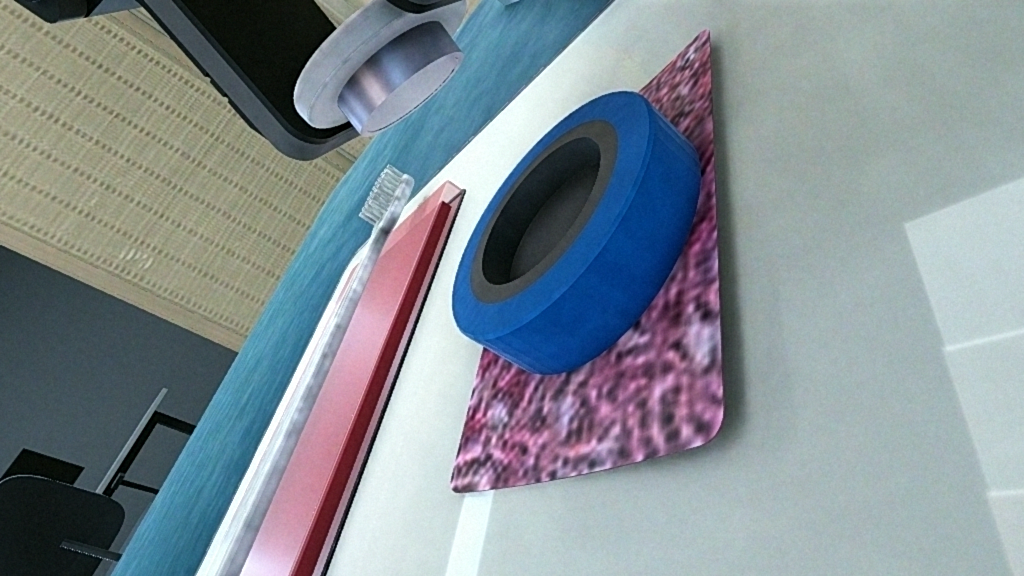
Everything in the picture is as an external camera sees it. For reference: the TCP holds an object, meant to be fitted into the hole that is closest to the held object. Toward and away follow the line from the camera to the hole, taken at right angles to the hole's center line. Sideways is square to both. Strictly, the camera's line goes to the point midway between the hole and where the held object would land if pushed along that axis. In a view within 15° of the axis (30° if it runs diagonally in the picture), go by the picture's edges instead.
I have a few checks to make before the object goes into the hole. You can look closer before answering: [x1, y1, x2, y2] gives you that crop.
[300, 0, 790, 490]
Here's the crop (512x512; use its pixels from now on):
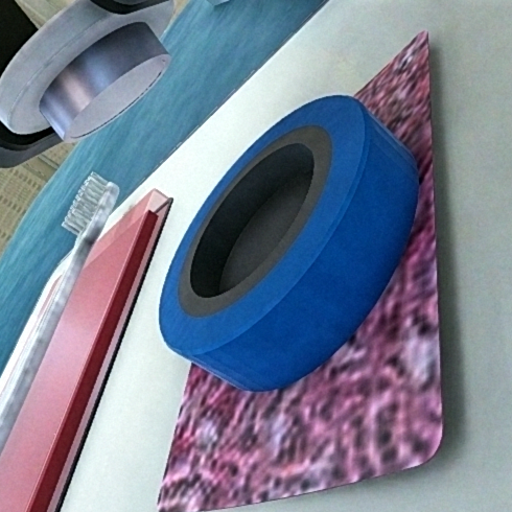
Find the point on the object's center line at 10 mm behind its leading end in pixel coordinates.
(71, 39)
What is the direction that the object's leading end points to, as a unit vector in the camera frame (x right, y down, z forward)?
[0.60, 0.78, 0.18]
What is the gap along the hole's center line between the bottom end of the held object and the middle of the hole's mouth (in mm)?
27.5 mm
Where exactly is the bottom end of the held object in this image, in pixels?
(117, 100)
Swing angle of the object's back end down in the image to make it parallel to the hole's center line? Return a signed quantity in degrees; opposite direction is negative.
16
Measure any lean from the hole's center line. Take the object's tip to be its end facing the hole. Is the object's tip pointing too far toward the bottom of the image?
Yes
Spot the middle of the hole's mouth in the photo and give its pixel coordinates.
(246, 219)
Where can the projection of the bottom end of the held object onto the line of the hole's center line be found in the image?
(107, 113)
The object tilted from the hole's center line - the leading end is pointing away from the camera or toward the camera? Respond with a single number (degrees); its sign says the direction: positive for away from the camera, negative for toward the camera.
-17
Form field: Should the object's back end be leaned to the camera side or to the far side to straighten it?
The back end should be leaned 17° to the camera side.
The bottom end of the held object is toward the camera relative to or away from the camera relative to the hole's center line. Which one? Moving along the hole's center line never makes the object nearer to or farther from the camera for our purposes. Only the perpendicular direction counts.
toward
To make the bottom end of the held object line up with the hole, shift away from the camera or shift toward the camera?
away
